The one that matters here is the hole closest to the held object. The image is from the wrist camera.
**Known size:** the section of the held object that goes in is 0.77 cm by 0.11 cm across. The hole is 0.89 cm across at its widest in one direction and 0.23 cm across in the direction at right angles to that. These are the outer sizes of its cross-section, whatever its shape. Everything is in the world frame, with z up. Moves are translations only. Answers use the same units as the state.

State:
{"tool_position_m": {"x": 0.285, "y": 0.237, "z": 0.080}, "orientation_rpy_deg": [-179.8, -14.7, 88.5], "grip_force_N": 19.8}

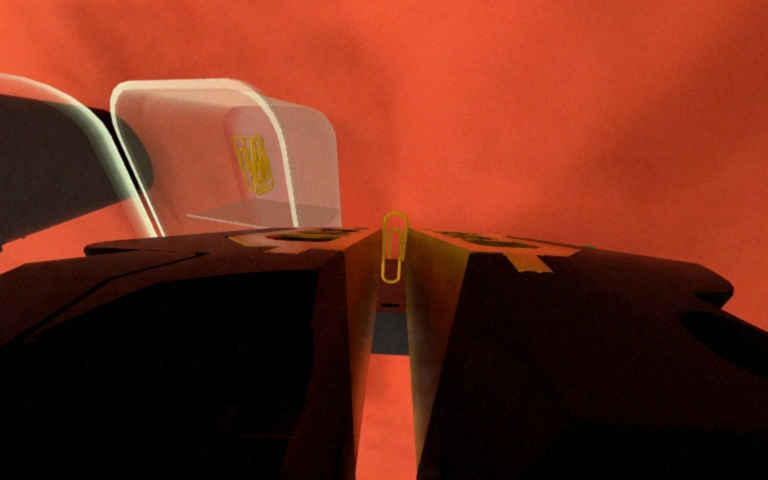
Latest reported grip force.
19.8 N
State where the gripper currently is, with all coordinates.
{"x": 0.285, "y": 0.237, "z": 0.080}
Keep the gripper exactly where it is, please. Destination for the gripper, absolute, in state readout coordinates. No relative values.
{"x": 0.285, "y": 0.237, "z": 0.080}
